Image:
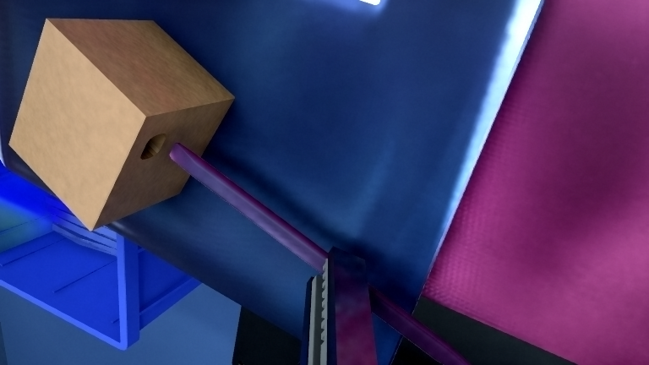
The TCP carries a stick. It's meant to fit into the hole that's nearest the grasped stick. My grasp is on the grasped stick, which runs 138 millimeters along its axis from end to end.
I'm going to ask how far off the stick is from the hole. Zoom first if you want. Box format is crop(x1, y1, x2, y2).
crop(100, 90, 250, 240)
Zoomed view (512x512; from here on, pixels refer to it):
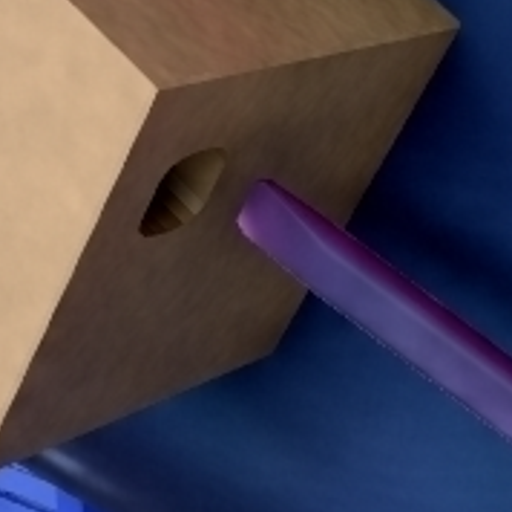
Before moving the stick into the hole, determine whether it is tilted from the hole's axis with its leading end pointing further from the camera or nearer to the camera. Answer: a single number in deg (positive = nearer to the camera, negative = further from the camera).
+1
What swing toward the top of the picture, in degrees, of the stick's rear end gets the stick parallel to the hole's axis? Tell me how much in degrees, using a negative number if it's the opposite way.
-7
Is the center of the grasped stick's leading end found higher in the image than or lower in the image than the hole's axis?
Higher
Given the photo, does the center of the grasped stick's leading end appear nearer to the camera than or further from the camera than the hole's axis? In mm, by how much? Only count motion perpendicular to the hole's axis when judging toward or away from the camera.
Further, 1.7 mm
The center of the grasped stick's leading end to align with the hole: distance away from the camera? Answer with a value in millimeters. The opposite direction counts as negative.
-1.7
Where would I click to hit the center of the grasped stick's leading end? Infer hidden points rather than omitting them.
(247, 199)
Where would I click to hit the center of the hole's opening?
(183, 192)
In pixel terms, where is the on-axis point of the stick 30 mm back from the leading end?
(469, 367)
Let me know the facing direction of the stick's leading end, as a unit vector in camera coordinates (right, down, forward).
[-0.80, -0.59, 0.10]
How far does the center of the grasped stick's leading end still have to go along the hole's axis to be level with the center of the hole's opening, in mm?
4.7 mm
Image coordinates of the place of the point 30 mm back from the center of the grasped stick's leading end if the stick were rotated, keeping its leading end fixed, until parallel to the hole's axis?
(443, 394)
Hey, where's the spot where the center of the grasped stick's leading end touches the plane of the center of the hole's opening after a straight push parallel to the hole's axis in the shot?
(218, 170)
